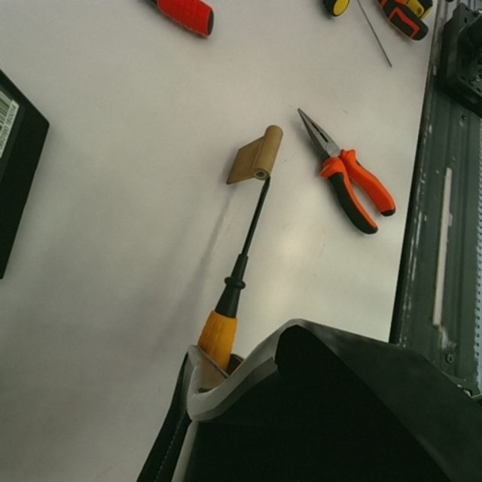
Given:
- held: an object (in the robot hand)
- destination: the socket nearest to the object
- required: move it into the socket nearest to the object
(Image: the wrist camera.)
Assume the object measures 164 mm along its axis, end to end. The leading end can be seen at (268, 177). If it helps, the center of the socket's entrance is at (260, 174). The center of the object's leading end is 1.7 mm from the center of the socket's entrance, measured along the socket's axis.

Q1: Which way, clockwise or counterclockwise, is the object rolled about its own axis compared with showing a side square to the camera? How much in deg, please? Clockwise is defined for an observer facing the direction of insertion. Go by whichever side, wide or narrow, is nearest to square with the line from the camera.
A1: Unclear from this view: somewhere between 51° clockwise and 5° clockwise. A closer look or another angle would help.
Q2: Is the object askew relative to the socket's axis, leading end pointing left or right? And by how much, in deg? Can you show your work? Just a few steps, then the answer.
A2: Leading end at (268, 177)
50 mm back along its center line: (250, 233)
If it were straight, that would be at (250, 233)
The difference has a component of 0.1 px left
At about 1.34 px/mm, that's 0.1 / 1.34 = 0.1 mm
Its rear end leans asin(0.1 / 50) = 0° that way
Answer: 0°
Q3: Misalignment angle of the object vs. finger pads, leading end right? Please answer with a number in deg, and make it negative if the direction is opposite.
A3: 0
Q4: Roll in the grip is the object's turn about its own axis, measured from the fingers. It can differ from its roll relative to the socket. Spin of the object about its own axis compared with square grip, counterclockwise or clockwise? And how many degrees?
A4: Can't tell exactly from this view: somewhere between 49° clockwise and 3° clockwise. I'd look again from closer, or from another side.
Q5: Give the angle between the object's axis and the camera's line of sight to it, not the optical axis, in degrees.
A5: 55°
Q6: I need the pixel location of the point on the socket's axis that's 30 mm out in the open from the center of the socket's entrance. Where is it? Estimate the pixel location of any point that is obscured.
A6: (249, 206)
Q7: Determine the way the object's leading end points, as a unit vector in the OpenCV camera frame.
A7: [0.31, -0.92, 0.24]
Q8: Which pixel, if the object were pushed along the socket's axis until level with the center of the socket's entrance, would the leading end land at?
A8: (269, 175)
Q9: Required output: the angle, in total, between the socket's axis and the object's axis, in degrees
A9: 0°
